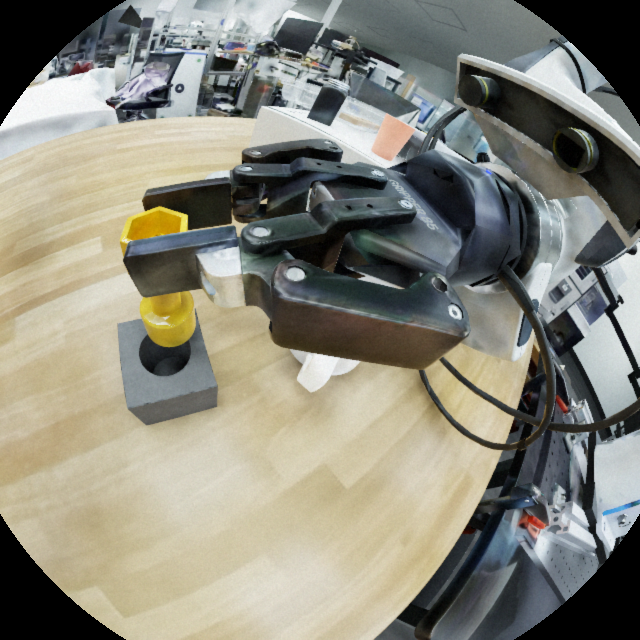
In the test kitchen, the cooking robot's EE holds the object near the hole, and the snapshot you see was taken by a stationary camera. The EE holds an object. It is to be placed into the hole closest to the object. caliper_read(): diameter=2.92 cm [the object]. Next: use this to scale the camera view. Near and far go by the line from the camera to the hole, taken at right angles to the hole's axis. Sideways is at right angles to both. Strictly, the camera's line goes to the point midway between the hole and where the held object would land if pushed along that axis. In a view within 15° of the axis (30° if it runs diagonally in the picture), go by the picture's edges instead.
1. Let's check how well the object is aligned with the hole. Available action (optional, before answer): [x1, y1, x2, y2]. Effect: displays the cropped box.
[50, 190, 260, 400]
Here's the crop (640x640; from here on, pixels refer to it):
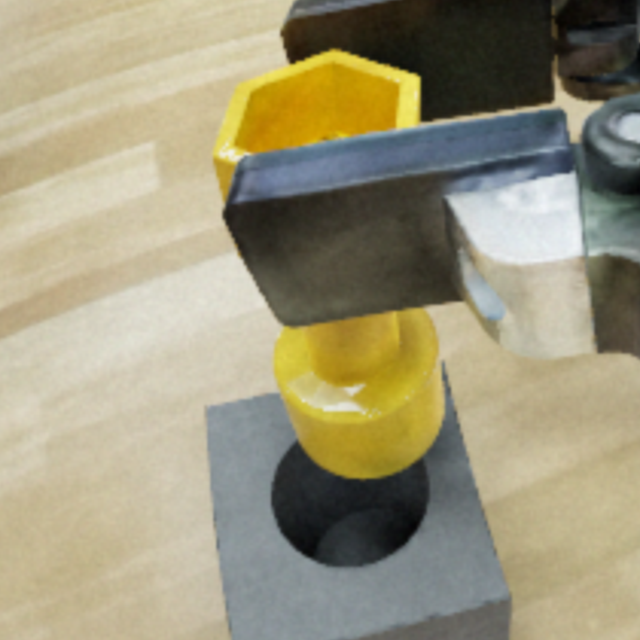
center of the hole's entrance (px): (349, 489)
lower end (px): (369, 411)
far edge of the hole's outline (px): (333, 419)
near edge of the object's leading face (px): (386, 479)
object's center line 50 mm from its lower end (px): (331, 210)
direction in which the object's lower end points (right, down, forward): [-0.34, 0.55, 0.76]
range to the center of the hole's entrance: 14.8 cm
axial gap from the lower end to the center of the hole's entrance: 4 mm
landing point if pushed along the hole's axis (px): (371, 422)

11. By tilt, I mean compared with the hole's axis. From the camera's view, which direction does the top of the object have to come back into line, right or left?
Right

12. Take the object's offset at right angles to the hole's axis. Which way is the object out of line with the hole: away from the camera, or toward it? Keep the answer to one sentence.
It is out of line away from the camera.

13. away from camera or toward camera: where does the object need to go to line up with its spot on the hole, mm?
toward camera, 12 mm

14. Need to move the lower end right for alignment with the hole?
no

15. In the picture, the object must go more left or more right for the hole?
More left
